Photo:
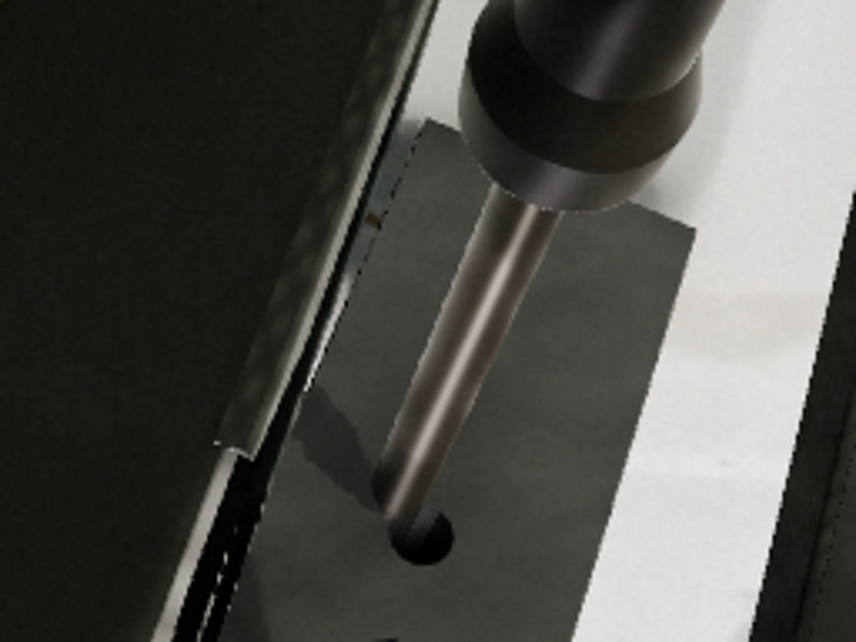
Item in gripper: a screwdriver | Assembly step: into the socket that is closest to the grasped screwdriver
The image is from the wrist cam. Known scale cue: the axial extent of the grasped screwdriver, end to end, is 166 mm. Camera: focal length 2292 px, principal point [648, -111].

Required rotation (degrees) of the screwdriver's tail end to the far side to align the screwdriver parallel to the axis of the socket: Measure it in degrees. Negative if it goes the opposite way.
8

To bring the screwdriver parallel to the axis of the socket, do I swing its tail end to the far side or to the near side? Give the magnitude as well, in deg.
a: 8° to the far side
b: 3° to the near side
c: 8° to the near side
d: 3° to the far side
a

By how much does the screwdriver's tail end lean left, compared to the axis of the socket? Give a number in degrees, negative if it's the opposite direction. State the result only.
1

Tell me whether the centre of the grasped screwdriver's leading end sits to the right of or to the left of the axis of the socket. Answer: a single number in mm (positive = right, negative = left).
-3.8

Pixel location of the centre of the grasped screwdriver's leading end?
[390, 509]

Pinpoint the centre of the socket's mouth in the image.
[421, 534]

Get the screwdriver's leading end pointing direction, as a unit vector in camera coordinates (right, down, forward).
[-0.24, 0.56, 0.79]

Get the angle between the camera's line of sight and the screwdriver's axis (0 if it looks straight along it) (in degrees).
21°

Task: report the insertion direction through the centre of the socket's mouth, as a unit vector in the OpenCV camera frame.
[-0.30, 0.65, 0.70]

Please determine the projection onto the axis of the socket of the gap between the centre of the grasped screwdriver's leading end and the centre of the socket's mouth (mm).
2.2 mm

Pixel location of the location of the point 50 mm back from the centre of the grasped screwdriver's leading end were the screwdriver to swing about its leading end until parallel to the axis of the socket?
[522, 232]

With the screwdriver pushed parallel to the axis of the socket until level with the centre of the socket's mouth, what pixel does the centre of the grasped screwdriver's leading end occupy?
[385, 520]
